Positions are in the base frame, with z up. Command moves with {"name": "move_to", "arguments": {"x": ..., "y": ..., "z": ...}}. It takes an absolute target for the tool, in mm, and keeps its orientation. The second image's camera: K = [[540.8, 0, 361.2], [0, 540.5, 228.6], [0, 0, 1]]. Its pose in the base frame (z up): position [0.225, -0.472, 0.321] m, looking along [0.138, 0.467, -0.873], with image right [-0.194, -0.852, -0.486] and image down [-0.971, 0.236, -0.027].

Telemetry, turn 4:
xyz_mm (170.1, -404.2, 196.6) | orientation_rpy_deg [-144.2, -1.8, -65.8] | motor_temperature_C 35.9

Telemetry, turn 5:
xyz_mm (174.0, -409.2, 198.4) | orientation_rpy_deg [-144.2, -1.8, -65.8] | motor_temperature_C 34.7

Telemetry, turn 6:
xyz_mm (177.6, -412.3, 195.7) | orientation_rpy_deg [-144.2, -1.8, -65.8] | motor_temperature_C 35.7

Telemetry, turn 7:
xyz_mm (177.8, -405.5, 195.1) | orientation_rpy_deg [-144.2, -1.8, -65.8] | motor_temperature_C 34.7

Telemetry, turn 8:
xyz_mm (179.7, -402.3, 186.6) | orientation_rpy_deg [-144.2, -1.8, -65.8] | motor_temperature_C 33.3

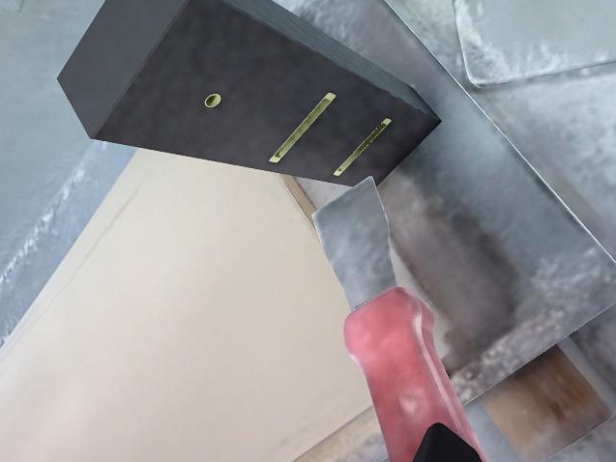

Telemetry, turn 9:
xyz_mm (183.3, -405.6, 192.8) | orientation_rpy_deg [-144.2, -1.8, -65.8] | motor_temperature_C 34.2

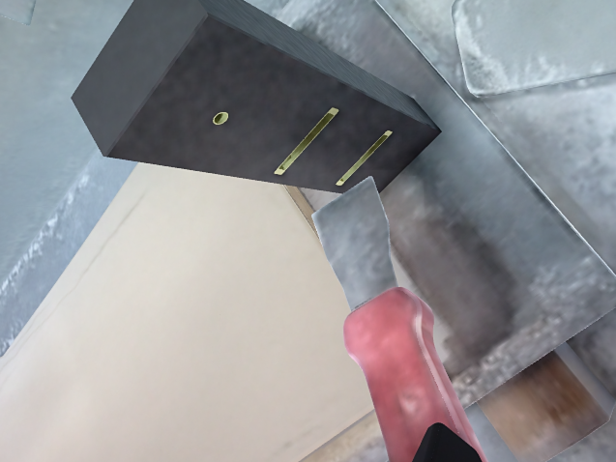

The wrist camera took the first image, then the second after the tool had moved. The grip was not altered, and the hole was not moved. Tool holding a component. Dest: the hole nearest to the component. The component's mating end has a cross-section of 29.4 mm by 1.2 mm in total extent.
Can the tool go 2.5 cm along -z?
{"name": "move_to", "arguments": {"x": 183.3, "y": -405.6, "z": 167.8}}
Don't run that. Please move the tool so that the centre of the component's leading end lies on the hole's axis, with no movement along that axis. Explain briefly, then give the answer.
Now at (183.3, -405.6, 192.8)
Move by (0.1, -0.3, -2.6)
x: 183.3 + 0.1 = 183.4
y: -405.6 - 0.3 = -405.9
z: 192.8 - 2.6 = 190.2
So: {"name": "move_to", "arguments": {"x": 183.4, "y": -405.9, "z": 190.2}}
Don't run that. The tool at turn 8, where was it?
(179.7, -402.3, 186.6)
